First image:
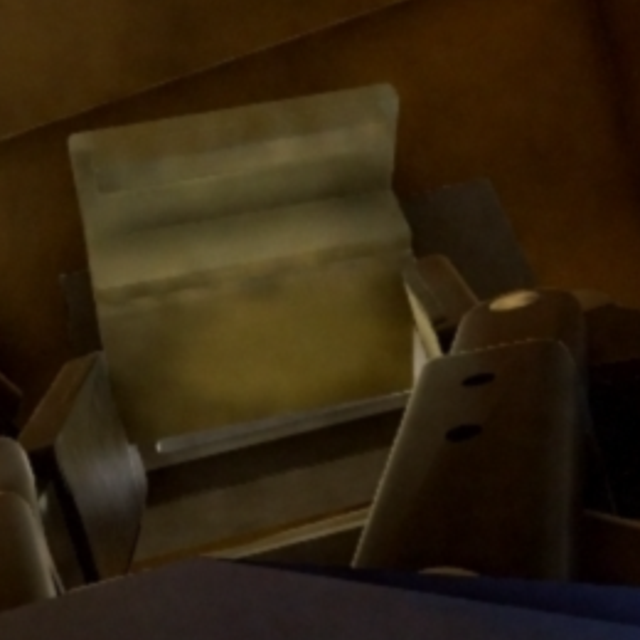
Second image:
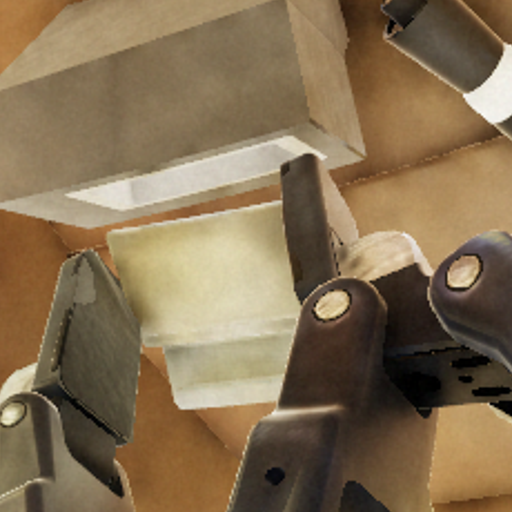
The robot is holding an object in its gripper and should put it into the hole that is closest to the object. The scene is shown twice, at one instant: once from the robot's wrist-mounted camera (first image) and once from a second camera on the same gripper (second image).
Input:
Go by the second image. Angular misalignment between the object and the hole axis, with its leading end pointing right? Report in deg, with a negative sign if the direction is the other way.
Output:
-2
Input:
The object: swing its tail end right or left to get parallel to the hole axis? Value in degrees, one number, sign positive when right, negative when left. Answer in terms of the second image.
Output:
-2
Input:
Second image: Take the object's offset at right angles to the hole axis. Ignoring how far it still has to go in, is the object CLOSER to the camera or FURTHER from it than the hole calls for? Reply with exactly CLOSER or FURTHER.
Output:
CLOSER
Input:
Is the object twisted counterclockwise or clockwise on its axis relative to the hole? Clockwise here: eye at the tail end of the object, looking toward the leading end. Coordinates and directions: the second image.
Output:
clockwise
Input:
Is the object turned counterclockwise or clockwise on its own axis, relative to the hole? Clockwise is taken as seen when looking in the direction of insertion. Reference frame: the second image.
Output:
clockwise
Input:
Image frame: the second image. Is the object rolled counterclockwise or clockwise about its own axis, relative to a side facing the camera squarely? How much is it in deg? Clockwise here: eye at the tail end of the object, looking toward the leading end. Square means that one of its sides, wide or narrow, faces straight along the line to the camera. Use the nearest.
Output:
counterclockwise, 21 degrees
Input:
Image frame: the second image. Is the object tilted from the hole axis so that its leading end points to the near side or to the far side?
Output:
near side
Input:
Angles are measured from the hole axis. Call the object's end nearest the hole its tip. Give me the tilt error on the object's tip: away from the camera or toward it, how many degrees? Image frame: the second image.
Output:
Toward the camera, 13°
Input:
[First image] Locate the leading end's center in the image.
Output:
[255, 366]
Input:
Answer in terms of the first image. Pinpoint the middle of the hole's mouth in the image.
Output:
[281, 357]
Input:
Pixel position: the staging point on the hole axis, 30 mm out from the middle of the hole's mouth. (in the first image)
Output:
[282, 265]
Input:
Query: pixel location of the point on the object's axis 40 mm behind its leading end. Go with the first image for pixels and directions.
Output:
[248, 169]
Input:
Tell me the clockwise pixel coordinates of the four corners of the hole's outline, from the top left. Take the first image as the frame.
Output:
[132, 331], [393, 269], [437, 385], [158, 454]
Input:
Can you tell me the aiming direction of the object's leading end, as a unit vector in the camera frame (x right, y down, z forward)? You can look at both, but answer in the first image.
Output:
[0.05, 0.75, 0.66]
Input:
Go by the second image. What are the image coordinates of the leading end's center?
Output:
[216, 211]
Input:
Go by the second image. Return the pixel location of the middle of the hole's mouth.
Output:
[196, 178]
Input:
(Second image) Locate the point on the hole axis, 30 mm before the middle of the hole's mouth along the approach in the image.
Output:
[217, 314]
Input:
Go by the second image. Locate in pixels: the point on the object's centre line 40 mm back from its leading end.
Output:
[255, 396]
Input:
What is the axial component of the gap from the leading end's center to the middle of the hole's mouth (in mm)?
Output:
9.3 mm
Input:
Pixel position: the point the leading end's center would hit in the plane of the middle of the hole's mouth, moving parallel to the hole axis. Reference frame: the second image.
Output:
[209, 169]
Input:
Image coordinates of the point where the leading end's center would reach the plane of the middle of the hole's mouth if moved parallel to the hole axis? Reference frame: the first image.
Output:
[256, 391]
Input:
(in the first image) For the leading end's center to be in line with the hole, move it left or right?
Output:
right
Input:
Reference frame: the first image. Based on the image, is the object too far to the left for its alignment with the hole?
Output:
Yes
